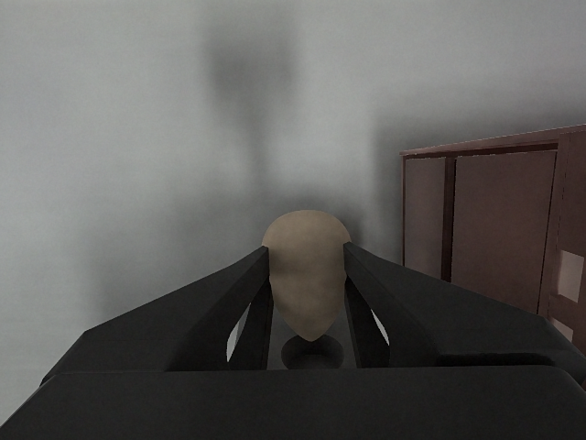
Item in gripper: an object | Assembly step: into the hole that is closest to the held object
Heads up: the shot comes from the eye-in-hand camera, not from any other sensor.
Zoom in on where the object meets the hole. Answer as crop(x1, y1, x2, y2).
crop(120, 160, 400, 440)
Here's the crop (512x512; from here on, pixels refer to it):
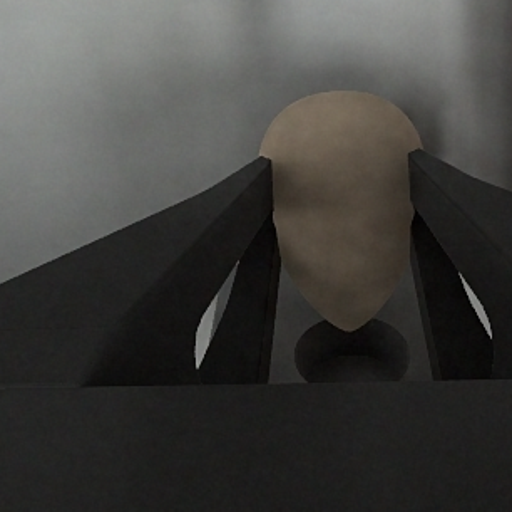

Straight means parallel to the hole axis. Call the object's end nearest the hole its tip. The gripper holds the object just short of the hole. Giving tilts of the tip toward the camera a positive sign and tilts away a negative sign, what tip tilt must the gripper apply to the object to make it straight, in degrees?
-11°

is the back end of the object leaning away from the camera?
yes

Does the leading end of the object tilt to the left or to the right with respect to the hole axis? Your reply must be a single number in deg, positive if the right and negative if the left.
0

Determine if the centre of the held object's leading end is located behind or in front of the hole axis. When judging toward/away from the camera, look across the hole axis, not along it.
behind

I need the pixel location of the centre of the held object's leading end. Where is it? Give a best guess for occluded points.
(349, 330)

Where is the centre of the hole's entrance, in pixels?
(351, 351)

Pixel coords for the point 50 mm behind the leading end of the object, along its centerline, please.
(338, 120)

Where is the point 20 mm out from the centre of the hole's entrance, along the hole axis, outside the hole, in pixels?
(348, 271)

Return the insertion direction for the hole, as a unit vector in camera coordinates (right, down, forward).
[0.05, 0.98, 0.20]

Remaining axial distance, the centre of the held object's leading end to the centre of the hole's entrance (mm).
1 mm

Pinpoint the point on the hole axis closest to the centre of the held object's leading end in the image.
(351, 346)

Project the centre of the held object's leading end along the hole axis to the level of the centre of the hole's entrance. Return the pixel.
(349, 335)

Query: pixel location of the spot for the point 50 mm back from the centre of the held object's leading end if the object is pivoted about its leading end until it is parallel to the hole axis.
(340, 126)
